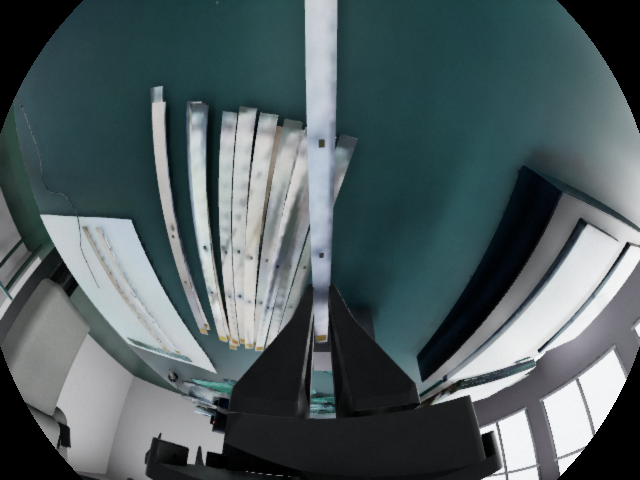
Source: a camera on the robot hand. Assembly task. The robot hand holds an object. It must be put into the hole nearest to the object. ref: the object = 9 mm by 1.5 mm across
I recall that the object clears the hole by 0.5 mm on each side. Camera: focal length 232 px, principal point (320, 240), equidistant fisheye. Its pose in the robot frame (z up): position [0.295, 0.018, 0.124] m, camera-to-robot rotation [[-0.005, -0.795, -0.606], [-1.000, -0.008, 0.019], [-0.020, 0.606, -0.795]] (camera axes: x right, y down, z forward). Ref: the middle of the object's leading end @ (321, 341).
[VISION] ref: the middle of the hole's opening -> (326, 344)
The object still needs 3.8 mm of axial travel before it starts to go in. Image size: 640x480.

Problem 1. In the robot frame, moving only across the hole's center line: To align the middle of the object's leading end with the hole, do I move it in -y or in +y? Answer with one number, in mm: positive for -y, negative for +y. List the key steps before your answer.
Move right ≈ 3.8 mm, along [0.00, -1.00, 0.00]
Move away from the camera ≈ -0.1 mm, along [0.00, 0.00, -1.00]
y: 3.8 × -1.0 + -0.1 × 0.0 = -3.8 mm
Answer: 3.8
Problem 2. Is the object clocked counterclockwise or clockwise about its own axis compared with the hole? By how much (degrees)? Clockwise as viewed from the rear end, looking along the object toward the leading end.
counterclockwise, 9 degrees
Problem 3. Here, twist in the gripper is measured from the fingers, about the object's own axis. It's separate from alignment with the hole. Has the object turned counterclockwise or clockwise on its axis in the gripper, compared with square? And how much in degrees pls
counterclockwise, 7 degrees
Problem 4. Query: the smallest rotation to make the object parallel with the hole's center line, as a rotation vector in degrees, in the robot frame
[0, 3, 0]
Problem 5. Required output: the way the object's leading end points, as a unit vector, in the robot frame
[-1.00, 0.00, -0.06]
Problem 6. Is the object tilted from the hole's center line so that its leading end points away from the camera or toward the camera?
away
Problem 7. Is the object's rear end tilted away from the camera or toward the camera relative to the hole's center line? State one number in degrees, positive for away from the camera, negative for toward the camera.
-3
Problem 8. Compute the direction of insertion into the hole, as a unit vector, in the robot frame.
[-1.00, 0.00, 0.00]
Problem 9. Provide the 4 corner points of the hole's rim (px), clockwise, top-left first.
(319, 342), (332, 342), (332, 345), (319, 345)
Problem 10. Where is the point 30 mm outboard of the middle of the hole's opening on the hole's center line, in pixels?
(326, 324)
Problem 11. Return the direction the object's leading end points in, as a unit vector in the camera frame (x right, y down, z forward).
[0.00, 0.76, 0.65]
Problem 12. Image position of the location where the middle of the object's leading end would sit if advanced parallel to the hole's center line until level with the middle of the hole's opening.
(321, 344)
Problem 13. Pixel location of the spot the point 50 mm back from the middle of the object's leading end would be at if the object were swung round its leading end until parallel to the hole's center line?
(321, 302)
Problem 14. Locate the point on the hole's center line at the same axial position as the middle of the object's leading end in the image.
(326, 341)
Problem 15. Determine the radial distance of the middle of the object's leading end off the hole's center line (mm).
3.8 mm
